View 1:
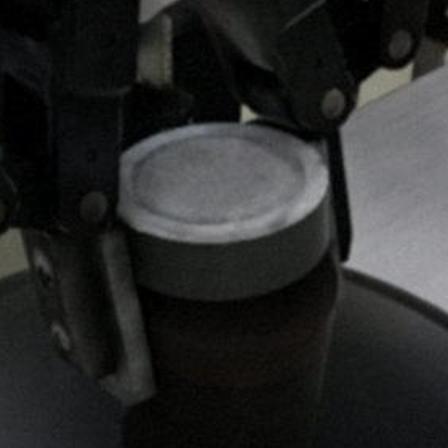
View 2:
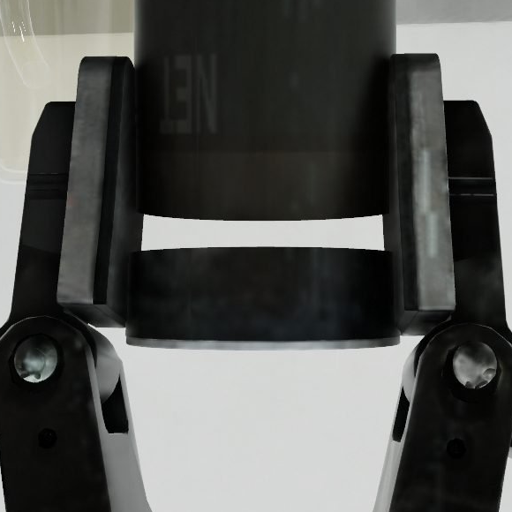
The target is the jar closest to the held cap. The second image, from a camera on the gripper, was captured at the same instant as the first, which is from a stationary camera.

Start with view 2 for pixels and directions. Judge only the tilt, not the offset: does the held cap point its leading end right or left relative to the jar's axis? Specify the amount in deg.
0 degrees
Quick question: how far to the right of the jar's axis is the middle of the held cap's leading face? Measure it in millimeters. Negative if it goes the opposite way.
-0.5
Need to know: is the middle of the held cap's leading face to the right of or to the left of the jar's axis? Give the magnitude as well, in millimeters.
Left, 0.5 mm
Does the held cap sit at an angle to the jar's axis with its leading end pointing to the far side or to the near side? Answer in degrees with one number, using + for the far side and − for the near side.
10
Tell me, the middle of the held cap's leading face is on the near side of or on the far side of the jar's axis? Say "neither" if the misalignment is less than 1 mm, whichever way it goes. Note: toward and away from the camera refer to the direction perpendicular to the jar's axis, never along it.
Near side
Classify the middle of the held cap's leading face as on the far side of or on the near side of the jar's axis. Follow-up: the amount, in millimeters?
Near side, 4.1 mm
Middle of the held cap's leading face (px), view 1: (219, 235)
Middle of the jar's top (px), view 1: (231, 273)
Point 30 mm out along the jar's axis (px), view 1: (243, 147)
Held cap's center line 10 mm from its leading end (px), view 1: (216, 190)
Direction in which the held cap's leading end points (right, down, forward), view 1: [0.07, 0.83, 0.56]
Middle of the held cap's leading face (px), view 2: (262, 254)
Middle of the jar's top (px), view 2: (265, 209)
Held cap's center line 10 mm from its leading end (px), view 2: (262, 322)
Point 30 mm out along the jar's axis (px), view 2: (267, 402)
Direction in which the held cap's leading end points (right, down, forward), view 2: [0.00, -0.99, 0.17]
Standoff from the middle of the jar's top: 6.5 mm
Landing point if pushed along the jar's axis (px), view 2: (262, 211)
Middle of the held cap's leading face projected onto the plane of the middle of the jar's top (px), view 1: (217, 261)
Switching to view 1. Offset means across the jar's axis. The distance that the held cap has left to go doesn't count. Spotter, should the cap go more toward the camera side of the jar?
Yes
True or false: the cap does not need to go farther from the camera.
True
